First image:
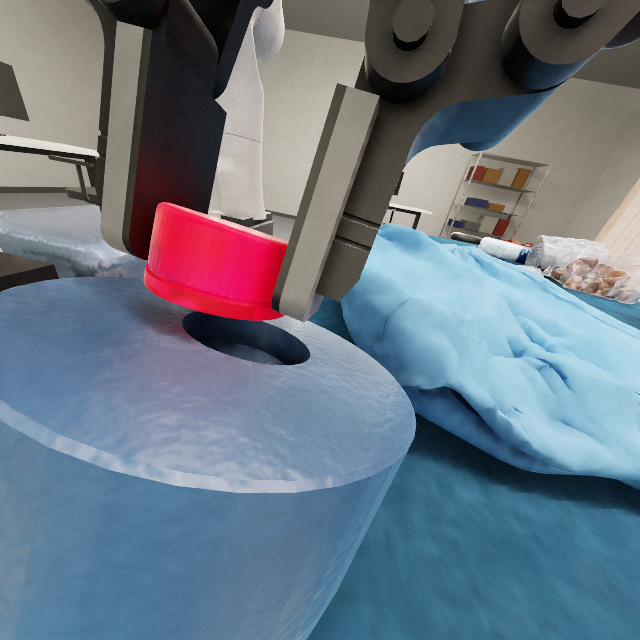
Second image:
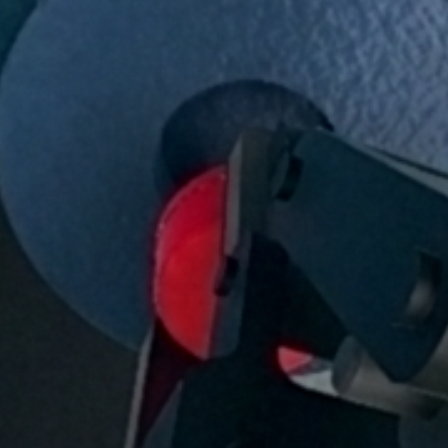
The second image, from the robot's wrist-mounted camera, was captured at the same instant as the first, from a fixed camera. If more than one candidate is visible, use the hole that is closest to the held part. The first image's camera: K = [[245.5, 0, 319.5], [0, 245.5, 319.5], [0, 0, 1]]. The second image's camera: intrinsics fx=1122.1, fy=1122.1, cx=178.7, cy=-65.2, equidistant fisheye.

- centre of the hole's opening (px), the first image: (251, 334)
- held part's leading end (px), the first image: (223, 293)
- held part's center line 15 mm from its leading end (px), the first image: (237, 231)
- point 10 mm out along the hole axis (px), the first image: (262, 298)
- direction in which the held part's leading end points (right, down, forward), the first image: [-0.32, 0.90, 0.28]
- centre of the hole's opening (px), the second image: (248, 170)
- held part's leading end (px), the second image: (252, 244)
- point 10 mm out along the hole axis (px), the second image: (242, 199)
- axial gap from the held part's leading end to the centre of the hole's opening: 9 mm
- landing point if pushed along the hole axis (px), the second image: (256, 218)
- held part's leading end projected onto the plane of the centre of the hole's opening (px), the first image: (214, 326)

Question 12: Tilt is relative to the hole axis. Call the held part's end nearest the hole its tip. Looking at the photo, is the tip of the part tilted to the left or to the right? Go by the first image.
To the right.

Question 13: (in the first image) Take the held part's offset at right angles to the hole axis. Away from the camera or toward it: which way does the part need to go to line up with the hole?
away

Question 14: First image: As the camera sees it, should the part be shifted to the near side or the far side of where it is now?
the far side

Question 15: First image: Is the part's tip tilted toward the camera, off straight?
No.

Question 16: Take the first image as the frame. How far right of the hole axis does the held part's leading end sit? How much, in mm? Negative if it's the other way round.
-9

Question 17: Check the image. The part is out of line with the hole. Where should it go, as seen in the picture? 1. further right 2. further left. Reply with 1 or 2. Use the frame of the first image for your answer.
1

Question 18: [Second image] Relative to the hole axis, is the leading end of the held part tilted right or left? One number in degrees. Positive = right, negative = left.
-5

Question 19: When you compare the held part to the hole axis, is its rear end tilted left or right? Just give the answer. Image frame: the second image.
right

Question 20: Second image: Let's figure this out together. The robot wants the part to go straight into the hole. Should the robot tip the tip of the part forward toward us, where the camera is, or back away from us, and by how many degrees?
Back away from us, 2 degrees.

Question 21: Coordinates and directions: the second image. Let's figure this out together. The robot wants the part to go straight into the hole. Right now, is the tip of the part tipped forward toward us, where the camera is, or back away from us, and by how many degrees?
Forward toward us, 2 degrees.

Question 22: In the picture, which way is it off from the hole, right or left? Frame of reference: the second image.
right

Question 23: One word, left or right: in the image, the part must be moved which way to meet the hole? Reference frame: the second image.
left
